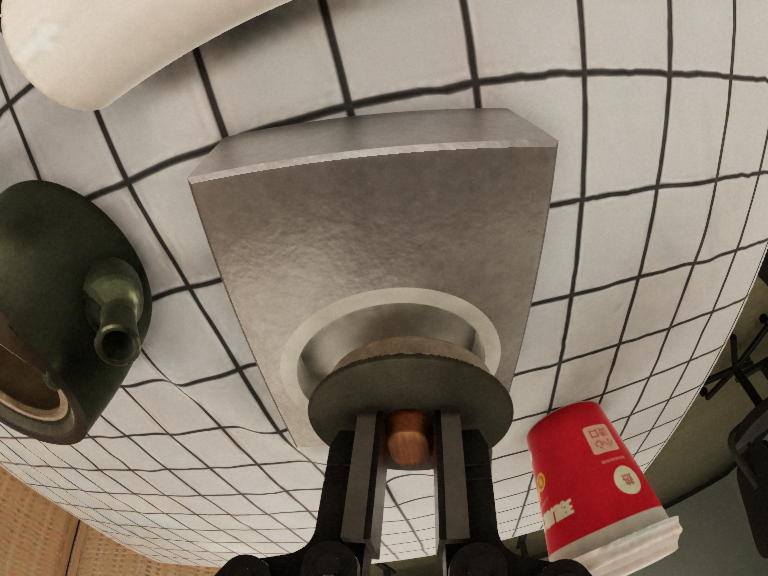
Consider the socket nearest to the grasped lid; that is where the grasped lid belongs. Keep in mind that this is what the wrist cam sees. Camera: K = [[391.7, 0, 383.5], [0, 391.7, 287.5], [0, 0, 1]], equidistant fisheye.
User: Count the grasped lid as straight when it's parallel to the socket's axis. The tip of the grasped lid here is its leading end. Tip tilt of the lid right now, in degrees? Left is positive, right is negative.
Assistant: -8.6°
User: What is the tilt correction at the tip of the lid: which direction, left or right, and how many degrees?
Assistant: Left, 8.6°
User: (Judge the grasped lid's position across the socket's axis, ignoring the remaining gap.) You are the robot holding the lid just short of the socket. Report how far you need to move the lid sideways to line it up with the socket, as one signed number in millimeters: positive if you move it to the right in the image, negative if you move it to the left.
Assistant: -5 mm
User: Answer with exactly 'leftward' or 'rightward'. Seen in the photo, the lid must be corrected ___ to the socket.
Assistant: leftward
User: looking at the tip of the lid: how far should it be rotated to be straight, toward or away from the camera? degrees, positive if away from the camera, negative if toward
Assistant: -1.6°
